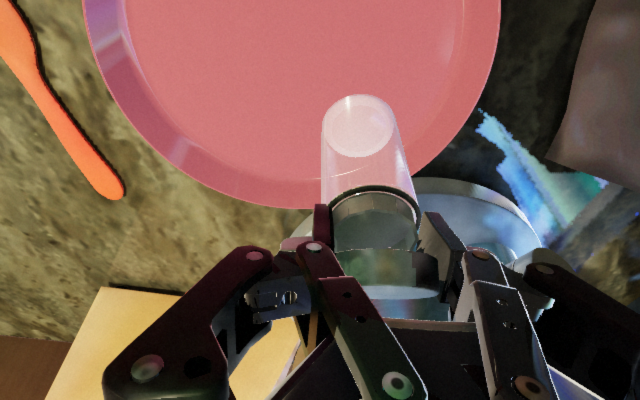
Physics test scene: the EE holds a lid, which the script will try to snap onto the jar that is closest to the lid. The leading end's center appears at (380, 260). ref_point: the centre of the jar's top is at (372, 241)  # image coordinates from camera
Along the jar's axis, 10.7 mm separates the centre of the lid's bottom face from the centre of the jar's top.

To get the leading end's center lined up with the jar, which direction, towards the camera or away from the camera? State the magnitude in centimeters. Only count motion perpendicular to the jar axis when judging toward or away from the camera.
away, 0.02 cm

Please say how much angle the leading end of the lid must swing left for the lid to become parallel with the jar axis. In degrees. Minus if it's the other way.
7

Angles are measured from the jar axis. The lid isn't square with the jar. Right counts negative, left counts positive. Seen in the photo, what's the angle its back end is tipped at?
7°

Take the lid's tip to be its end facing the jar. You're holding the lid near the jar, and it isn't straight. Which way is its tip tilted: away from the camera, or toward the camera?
toward

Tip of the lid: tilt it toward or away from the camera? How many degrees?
Away, 27°

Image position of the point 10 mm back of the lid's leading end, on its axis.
(380, 286)

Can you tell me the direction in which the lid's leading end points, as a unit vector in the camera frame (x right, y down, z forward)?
[0.04, -0.94, 0.34]

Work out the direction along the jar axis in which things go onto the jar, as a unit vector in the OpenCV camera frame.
[0.00, -0.68, 0.73]

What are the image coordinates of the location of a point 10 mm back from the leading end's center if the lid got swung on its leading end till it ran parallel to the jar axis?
(383, 282)
